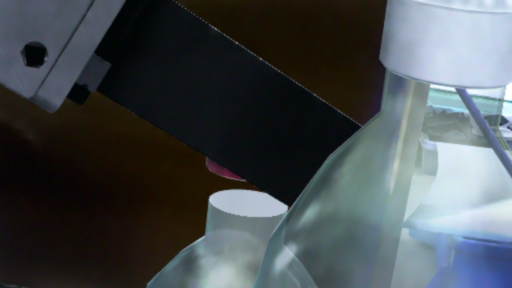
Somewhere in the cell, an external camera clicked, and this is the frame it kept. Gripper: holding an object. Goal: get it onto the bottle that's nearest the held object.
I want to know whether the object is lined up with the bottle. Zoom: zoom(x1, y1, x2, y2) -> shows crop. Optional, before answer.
zoom(190, 140, 330, 280)
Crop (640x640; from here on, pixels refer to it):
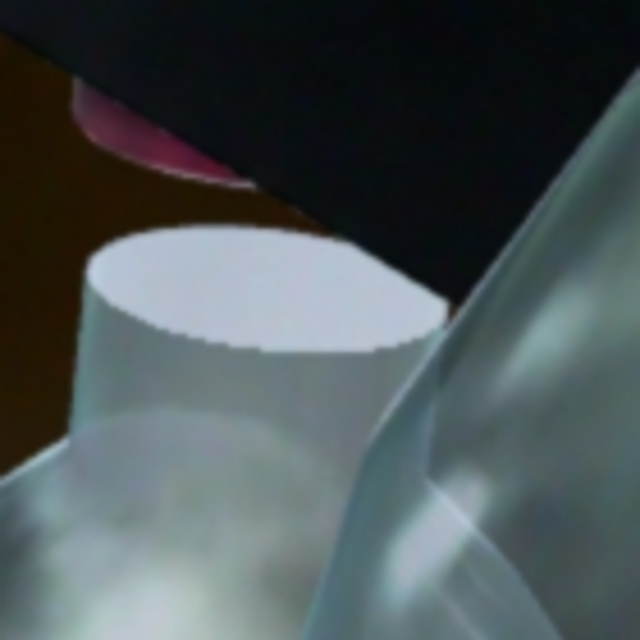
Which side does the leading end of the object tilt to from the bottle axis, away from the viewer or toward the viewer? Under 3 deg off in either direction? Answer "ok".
Toward
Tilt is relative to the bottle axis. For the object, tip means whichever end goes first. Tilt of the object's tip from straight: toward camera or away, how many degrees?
Toward, 4°
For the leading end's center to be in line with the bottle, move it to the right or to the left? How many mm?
0.5 mm right
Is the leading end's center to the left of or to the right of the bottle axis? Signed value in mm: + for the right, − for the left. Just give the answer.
-0.5
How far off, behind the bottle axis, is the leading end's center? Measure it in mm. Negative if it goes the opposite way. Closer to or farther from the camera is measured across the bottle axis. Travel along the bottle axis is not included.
6.3
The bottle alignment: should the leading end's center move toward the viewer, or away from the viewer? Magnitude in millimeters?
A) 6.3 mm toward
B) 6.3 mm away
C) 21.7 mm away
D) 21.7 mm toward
A
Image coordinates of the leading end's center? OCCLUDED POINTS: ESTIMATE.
(276, 143)
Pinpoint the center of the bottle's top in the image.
(268, 287)
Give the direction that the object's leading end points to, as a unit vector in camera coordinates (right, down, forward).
[-0.10, 0.97, 0.22]
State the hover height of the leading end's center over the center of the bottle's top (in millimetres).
7.1
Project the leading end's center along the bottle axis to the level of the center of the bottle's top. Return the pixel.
(264, 252)
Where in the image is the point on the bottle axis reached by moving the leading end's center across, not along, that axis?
(280, 176)
